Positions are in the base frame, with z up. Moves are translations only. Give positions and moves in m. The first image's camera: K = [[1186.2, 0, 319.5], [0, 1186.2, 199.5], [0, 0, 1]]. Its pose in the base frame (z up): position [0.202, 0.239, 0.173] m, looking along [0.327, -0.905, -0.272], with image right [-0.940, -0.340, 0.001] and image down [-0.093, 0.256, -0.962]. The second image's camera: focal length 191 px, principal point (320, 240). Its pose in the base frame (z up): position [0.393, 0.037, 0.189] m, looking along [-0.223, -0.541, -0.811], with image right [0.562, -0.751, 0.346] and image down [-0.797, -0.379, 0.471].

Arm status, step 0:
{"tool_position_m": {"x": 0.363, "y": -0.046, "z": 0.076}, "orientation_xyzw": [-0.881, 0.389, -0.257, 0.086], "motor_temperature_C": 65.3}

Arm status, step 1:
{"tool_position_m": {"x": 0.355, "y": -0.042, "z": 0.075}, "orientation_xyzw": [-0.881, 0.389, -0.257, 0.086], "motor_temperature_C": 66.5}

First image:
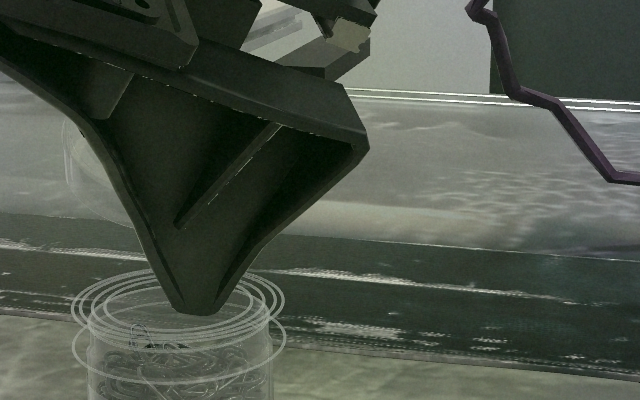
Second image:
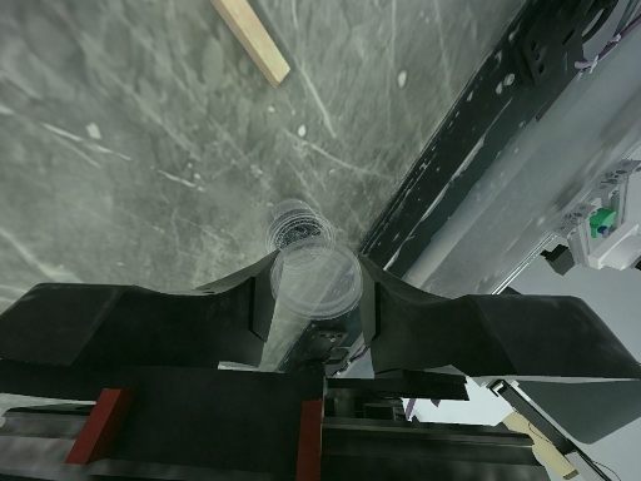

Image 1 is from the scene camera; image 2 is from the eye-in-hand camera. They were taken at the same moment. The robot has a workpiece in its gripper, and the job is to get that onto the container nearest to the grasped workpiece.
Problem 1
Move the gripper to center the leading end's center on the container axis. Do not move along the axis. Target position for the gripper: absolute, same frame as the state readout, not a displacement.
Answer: {"x": 0.356, "y": -0.044, "z": 0.075}
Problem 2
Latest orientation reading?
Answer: [-0.881, 0.389, -0.257, 0.086]
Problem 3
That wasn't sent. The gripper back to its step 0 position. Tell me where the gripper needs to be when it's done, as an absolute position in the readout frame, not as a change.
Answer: {"x": 0.363, "y": -0.046, "z": 0.076}
